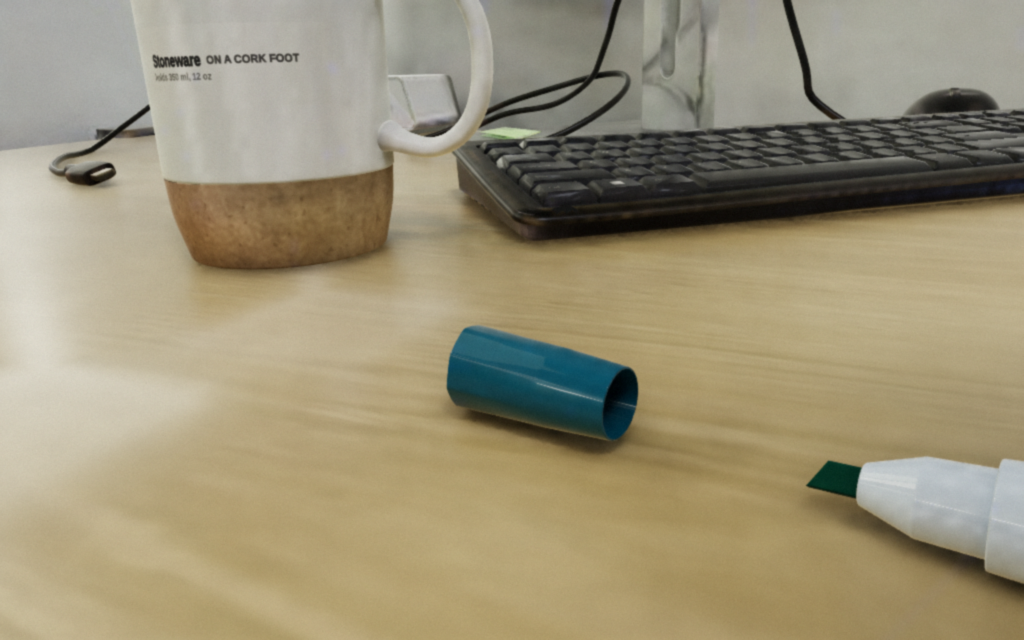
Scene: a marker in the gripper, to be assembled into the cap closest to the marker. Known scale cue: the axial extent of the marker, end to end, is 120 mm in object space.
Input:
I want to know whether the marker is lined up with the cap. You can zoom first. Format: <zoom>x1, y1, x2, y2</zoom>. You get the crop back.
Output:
<zoom>440, 60, 1020, 640</zoom>
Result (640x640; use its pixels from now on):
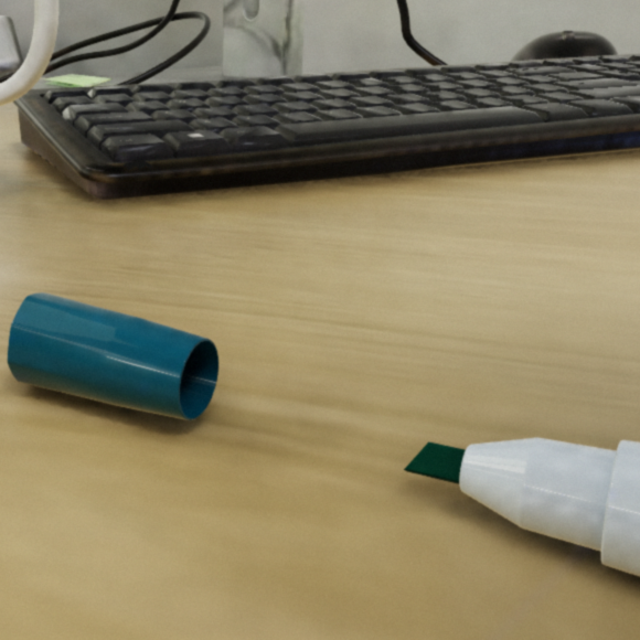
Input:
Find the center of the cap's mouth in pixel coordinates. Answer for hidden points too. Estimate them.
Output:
(199, 379)
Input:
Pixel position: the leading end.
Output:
(407, 461)
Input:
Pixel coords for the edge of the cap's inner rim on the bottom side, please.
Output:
(189, 418)
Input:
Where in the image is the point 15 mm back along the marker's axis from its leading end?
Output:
(525, 488)
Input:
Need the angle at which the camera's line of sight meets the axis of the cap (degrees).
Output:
64.3
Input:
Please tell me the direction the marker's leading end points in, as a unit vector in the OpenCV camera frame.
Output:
[-0.79, -0.11, 0.60]
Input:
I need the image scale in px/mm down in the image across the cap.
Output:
6.1
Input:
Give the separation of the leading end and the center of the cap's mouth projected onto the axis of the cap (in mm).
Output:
34
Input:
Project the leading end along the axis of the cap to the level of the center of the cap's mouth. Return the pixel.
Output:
(197, 403)
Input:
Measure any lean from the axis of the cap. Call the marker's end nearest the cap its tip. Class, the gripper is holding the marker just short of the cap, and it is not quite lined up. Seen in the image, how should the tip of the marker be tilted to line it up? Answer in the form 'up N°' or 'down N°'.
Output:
up 2.3°
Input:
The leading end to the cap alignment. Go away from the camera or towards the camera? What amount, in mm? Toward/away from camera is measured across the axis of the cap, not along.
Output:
1 mm towards
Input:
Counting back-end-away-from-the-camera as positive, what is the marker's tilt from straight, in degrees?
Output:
-2.4 degrees
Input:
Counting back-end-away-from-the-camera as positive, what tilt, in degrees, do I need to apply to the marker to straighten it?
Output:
2.4 degrees
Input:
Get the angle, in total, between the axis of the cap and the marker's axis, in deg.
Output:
3.3
